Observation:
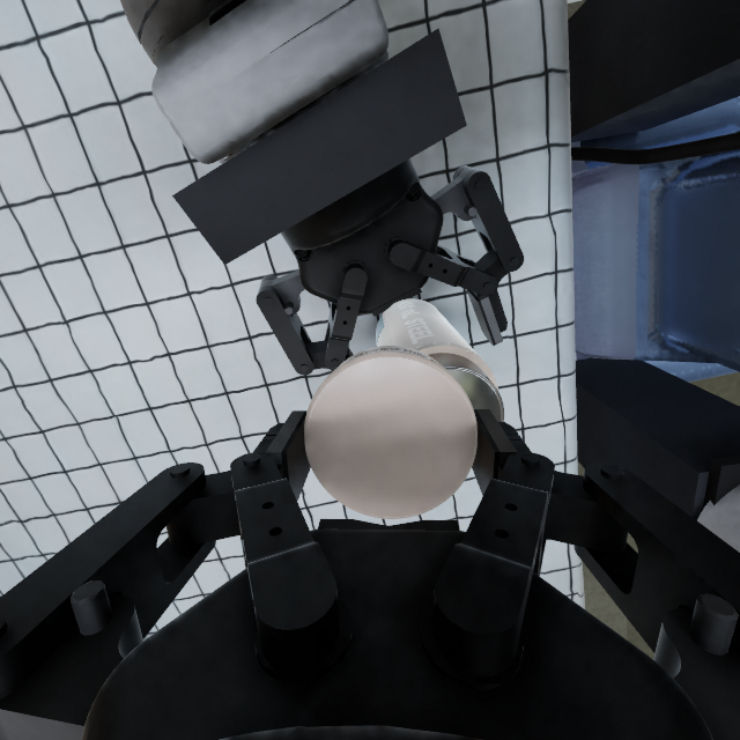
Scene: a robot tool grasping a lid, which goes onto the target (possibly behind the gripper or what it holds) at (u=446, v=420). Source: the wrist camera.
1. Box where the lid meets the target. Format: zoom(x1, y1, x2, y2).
zoom(200, 200, 610, 610)
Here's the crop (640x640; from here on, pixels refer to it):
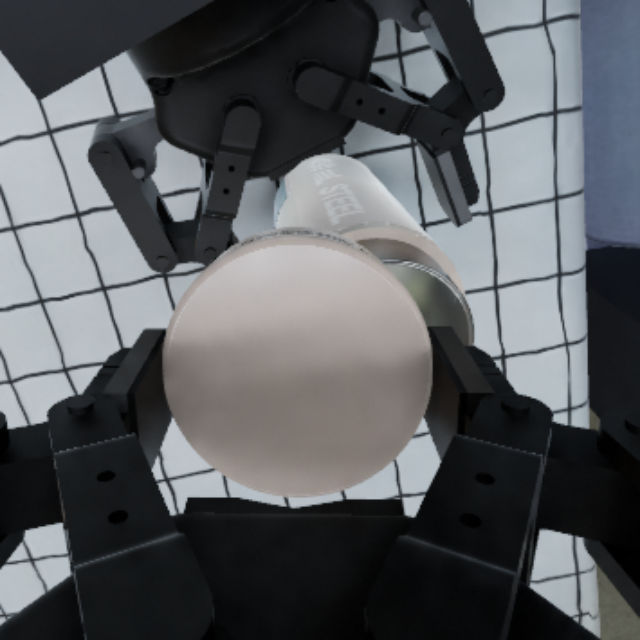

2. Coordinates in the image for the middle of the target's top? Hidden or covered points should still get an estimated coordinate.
(384, 344)

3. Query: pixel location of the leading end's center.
(296, 341)

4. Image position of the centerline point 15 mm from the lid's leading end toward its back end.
(296, 357)

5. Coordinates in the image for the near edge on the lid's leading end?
(266, 230)

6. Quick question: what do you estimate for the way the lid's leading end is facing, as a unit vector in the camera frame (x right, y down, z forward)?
[0.06, -0.14, 0.99]

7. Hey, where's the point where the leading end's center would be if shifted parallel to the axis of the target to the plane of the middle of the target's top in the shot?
(294, 317)

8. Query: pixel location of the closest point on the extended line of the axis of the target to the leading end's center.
(395, 370)

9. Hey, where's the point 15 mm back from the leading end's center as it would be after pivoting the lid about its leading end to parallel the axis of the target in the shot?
(299, 368)

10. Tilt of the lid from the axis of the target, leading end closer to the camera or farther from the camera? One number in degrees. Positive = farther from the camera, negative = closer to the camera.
12

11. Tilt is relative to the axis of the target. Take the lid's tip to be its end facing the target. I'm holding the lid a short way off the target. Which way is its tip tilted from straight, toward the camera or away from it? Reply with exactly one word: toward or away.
away

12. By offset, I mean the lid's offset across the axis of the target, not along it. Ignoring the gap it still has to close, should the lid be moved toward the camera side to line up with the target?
No
